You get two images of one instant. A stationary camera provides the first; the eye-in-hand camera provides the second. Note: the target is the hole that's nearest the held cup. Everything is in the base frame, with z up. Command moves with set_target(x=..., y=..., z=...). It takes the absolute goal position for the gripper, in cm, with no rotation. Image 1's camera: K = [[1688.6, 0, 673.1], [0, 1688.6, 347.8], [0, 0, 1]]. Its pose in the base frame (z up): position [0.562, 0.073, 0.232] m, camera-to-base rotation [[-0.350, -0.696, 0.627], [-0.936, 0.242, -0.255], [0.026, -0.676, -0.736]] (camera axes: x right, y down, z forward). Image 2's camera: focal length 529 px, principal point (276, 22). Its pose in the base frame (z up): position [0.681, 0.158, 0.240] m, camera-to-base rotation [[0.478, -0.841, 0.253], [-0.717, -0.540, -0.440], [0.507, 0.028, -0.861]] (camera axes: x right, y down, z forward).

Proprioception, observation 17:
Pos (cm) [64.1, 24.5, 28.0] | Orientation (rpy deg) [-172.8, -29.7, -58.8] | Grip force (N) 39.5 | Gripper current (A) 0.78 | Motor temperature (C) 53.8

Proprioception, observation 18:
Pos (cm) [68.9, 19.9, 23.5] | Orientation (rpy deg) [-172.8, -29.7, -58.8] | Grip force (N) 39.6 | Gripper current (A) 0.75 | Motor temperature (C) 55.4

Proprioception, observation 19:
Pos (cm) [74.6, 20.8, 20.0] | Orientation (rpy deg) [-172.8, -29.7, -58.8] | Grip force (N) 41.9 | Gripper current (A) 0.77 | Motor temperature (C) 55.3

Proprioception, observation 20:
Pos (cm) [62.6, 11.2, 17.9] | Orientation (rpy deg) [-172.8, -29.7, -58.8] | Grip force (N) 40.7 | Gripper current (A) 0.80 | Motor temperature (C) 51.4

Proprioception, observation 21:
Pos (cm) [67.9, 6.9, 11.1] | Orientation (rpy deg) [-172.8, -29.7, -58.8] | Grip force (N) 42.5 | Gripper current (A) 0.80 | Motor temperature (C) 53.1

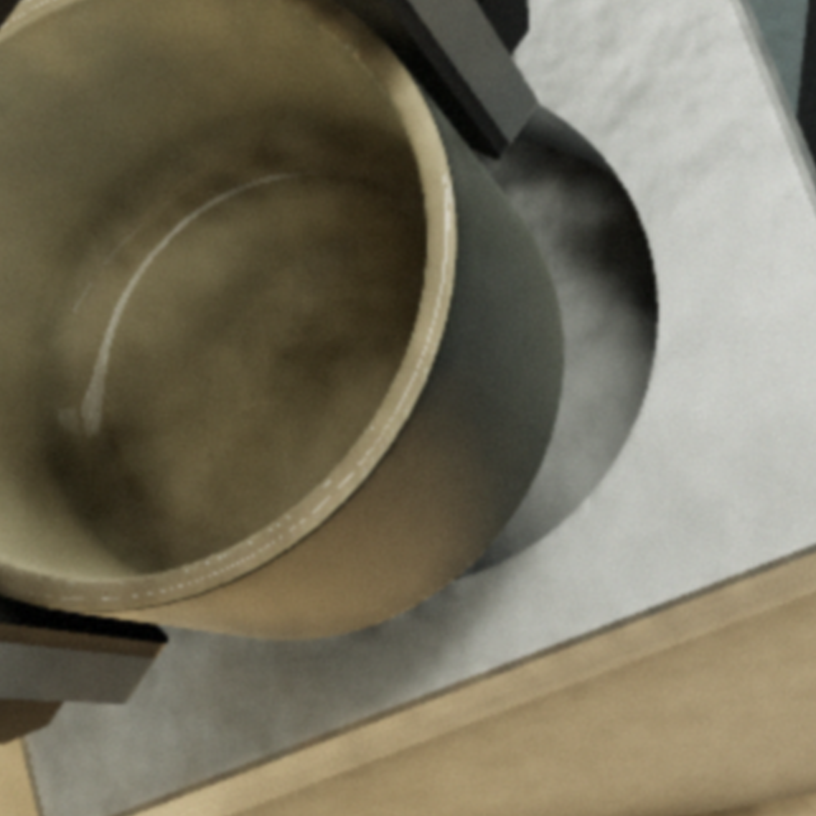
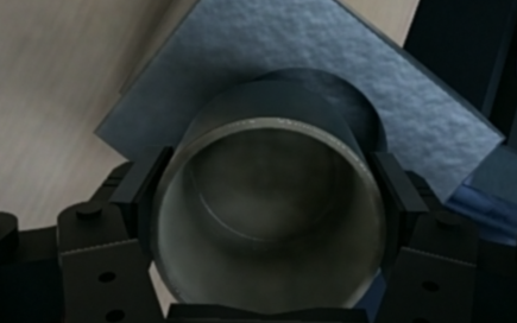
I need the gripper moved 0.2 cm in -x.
set_target(x=67.7, y=6.9, z=11.1)

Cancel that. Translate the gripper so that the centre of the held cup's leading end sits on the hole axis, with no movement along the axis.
set_target(x=68.3, y=6.2, z=11.6)

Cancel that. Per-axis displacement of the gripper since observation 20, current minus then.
[5.3, -4.3, -6.8]
